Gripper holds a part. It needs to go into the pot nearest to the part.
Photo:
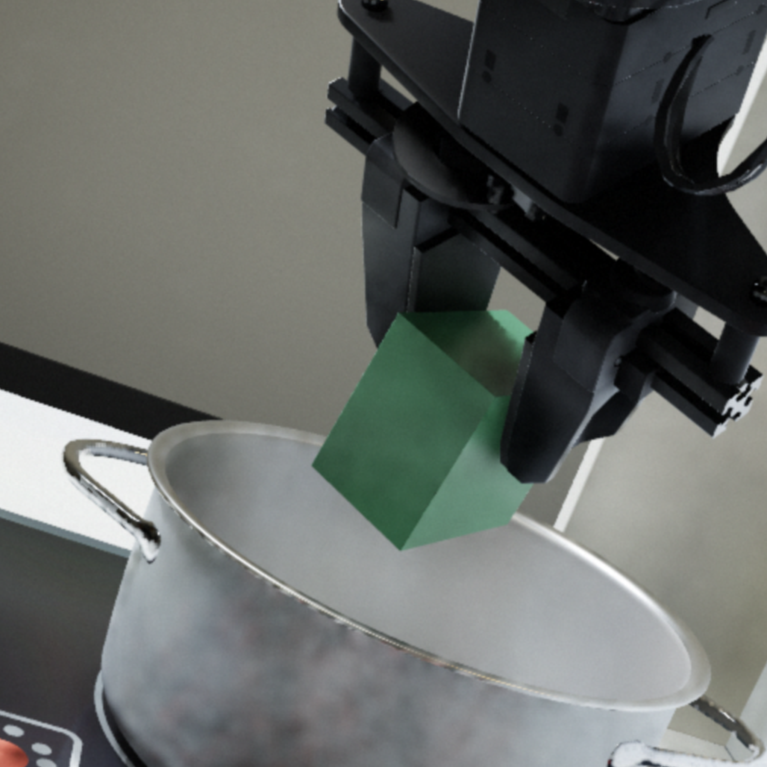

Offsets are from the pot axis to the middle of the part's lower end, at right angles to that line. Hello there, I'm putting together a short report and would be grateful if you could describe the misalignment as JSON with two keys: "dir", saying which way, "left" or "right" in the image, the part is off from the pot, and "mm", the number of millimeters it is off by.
{"dir": "left", "mm": 8.4}
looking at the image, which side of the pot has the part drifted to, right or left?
left
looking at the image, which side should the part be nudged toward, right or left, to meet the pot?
right
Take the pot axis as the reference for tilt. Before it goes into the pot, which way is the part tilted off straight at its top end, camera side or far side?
Camera side
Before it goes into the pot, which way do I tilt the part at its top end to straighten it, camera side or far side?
Far side
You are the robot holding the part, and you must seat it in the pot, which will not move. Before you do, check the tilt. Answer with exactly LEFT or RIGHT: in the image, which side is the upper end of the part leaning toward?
RIGHT
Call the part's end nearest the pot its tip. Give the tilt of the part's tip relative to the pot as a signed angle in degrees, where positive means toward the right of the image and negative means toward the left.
-8°
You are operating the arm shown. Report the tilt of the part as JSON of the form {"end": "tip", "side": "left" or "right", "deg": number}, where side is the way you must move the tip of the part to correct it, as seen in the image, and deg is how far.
{"end": "tip", "side": "right", "deg": 8}
